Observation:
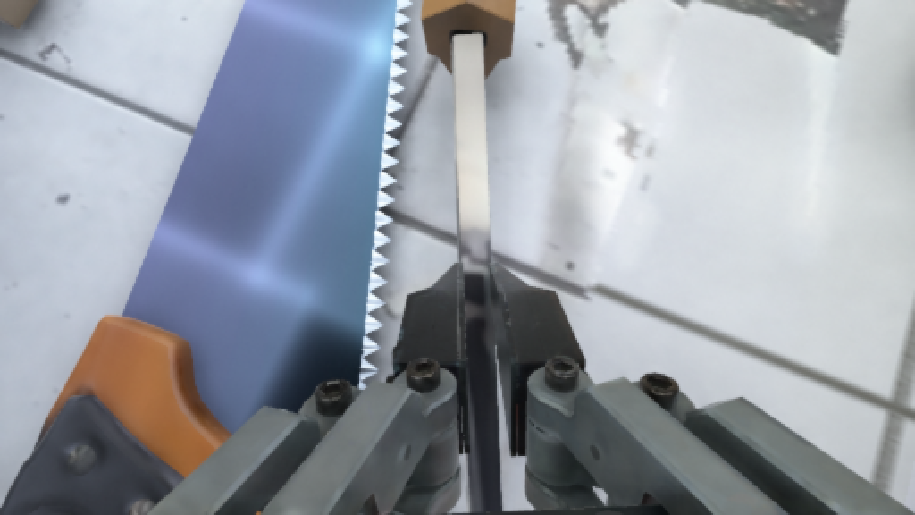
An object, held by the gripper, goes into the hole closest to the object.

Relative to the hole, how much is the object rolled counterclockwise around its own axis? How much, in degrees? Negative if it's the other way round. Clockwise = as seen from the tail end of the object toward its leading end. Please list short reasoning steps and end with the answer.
Across its leading end, its midline runs from [451, 38] to [482, 39]
Matched to the hole, that would run from [451, 39] to [482, 37]
So it's rolled about 8° clockwise
=> -8

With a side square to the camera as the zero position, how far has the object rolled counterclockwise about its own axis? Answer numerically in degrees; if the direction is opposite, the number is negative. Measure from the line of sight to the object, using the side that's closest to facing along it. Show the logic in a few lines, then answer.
Across its leading end, its midline runs from [451, 38] to [482, 39]
Square to the camera, that would run from [451, 39] to [482, 37]
So it's rolled about 7° clockwise
=> -7

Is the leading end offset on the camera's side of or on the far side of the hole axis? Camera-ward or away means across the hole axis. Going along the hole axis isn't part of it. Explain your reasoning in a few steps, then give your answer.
Leading end at [466, 38], hole at [468, 39]
Gap along the axis ≈ 4.5 mm
Pushed straight in, it lands at [467, 26]
Its miss has a component of 13.0 px towards the camera
Scale that way ≈ 2.04 px/mm
Offset = 13.0 / 2.04 = 6.4 mm
=> Camera's side

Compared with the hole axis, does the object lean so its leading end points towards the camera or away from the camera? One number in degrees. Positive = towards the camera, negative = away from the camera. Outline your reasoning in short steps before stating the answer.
If it were straight, the object would be seen about 54° from end-on
It's seen about 56° from end-on
Its tail end leans 56 - 54 = 2° away from the camera, so its leading end points towards the camera
=> +2

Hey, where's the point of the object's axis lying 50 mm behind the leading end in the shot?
[472, 190]

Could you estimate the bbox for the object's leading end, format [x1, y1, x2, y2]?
[450, 32, 483, 45]

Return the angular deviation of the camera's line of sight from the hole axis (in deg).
54°

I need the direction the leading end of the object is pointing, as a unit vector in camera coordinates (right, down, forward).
[-0.03, -0.99, 0.16]

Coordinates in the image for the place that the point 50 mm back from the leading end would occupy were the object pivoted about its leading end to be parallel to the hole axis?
[452, 187]

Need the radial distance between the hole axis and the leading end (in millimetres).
6.4 mm
